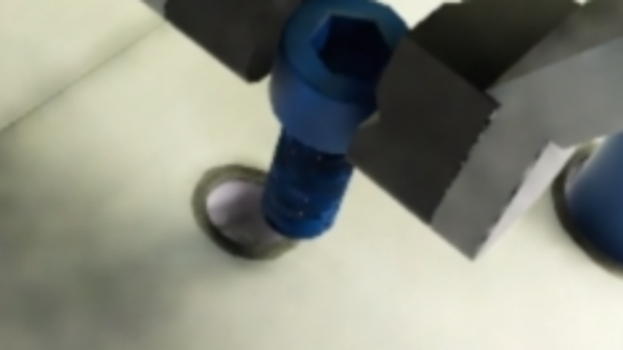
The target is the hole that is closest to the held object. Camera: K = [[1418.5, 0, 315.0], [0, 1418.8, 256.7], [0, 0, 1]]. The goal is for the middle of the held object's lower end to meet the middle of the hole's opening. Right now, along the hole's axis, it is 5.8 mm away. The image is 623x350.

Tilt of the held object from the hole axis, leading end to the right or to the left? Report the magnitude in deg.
right, 4°
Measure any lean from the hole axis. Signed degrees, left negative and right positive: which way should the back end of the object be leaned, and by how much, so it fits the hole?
+4°
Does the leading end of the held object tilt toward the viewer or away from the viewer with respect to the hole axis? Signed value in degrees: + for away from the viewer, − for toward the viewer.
9
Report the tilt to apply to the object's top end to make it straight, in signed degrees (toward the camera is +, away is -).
-9°
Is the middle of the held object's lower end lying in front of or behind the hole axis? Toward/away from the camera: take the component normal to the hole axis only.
in front
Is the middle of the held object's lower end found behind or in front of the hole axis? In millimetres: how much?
in front, 2.1 mm
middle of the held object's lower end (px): (297, 210)
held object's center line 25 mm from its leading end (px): (345, 66)
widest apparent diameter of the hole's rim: 86 px
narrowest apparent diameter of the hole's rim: 64 px
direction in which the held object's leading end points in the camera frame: [-0.18, 0.49, 0.85]
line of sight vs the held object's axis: 33°
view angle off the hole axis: 41°
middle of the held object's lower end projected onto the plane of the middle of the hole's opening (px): (282, 242)
